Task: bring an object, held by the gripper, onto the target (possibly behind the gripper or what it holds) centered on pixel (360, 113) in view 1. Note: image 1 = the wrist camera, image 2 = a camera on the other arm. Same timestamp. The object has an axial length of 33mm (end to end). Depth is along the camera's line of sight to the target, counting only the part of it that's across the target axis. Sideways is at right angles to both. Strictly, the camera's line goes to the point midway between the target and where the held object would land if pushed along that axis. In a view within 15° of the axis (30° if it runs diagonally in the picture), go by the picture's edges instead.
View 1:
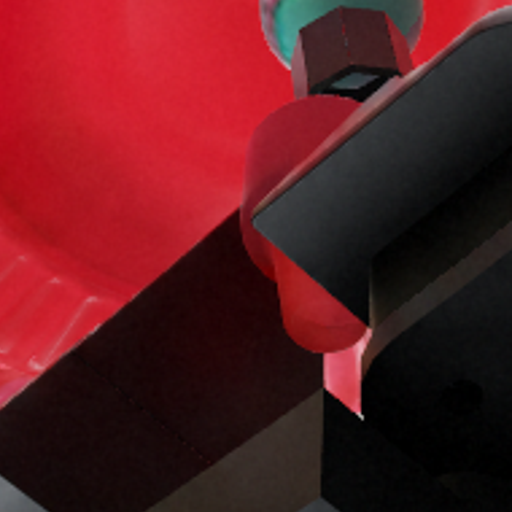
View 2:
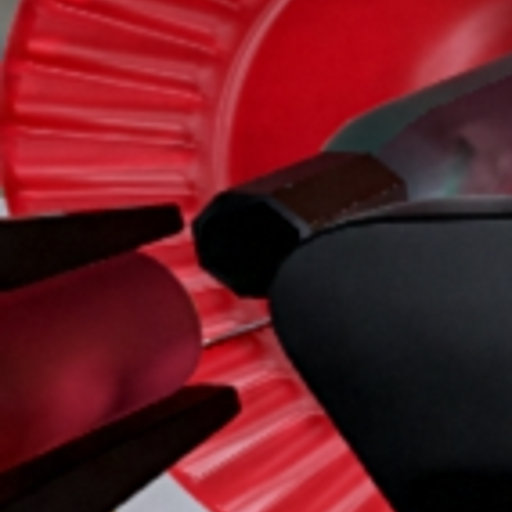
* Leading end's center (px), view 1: [327, 161]
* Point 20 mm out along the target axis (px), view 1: [381, 216]
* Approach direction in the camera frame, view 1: [-0.04, -0.56, 0.83]
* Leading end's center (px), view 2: [144, 318]
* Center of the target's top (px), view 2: [254, 247]
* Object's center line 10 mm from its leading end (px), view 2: [18, 366]
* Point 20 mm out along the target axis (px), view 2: [52, 338]
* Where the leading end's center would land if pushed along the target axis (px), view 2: [234, 276]
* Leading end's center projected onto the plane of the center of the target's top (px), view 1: [319, 113]
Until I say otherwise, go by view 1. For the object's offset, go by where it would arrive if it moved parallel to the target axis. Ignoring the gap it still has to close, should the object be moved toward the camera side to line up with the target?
No
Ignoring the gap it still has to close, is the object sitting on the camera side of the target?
Yes
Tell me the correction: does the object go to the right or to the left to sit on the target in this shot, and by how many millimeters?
To the right, 5 millimeters
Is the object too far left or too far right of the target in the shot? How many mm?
Left, 5 mm
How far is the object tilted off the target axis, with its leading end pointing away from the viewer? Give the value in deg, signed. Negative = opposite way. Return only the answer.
11
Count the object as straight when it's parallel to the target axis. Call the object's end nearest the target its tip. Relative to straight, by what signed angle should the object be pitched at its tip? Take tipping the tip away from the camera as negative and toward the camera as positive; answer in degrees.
+11°
